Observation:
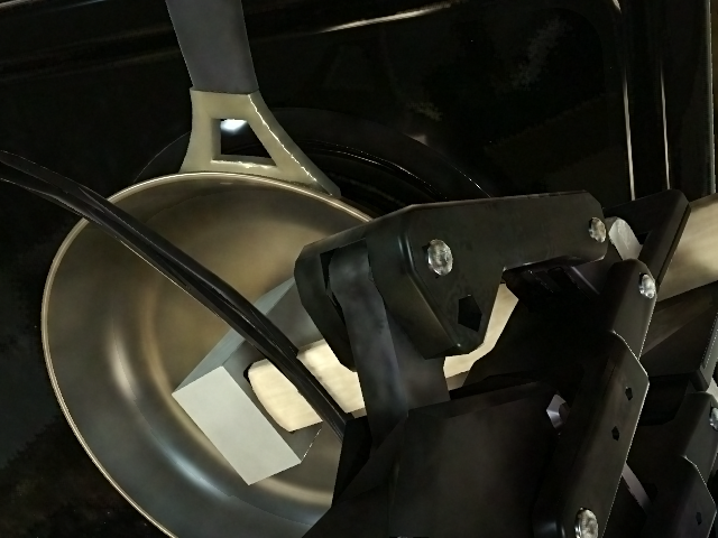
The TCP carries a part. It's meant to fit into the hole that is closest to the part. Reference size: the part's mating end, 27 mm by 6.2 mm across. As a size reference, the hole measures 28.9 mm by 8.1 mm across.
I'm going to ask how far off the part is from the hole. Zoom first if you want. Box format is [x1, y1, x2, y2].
[200, 340, 360, 500]
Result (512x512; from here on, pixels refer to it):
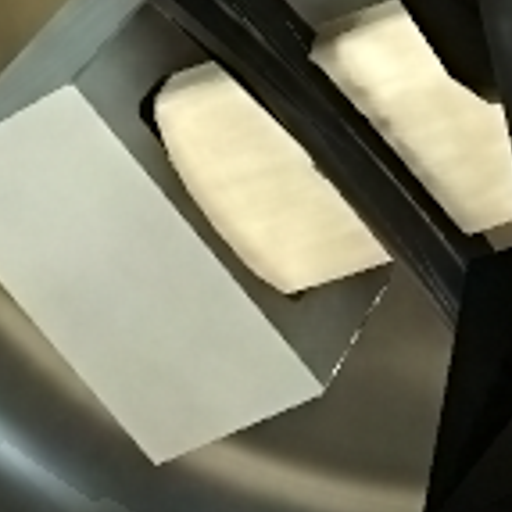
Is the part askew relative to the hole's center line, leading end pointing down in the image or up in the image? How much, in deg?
5.6 degrees up
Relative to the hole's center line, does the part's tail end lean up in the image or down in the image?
Down
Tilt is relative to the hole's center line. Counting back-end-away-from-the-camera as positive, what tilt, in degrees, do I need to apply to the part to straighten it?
-3.0 degrees
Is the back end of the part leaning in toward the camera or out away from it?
away
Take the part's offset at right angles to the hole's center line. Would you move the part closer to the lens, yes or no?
No
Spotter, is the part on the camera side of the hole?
Yes
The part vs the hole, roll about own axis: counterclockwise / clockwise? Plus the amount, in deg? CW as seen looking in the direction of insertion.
0.5 degrees clockwise
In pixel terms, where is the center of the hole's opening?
[230, 189]
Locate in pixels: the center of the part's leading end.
[205, 192]
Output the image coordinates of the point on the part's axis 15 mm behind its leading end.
[310, 155]
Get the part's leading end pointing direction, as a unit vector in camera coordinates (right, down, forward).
[-0.80, 0.35, 0.48]
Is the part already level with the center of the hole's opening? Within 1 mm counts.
Yes
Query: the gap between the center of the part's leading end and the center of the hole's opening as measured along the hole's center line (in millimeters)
0.6
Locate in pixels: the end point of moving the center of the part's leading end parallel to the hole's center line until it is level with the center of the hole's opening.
[201, 194]
